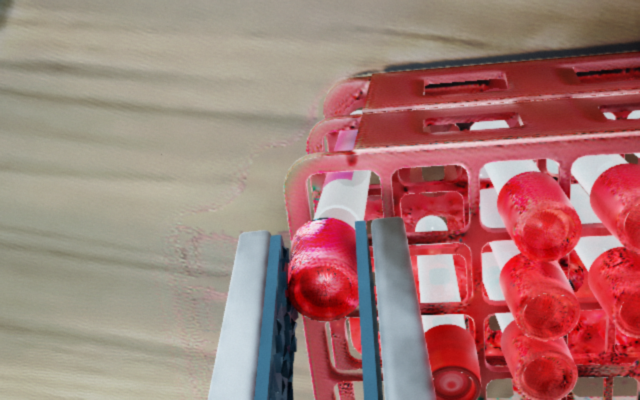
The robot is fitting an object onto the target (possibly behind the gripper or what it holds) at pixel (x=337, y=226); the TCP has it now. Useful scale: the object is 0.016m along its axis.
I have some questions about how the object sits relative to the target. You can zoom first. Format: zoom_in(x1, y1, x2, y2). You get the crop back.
zoom_in(220, 100, 430, 310)
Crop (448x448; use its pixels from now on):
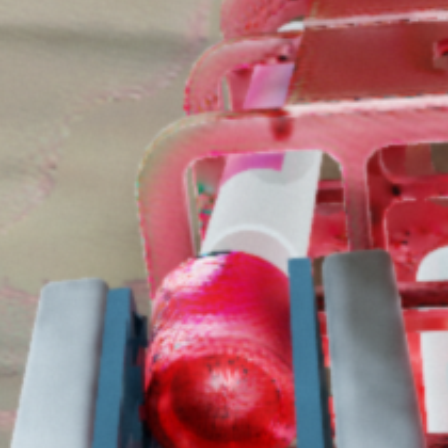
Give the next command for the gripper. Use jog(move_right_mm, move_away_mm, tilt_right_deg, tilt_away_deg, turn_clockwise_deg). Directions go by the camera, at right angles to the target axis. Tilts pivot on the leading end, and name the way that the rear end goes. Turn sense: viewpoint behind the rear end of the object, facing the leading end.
jog(1.1, 4.1, -6, 1, 0)
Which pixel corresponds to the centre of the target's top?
(250, 270)
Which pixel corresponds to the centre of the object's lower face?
(228, 316)
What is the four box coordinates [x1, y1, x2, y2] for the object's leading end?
[152, 248, 304, 382]
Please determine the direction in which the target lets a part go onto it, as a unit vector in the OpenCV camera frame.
[0.13, -0.42, 0.90]
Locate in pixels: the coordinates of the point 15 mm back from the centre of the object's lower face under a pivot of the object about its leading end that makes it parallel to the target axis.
(207, 399)
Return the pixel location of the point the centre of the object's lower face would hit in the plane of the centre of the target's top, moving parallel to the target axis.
(248, 234)
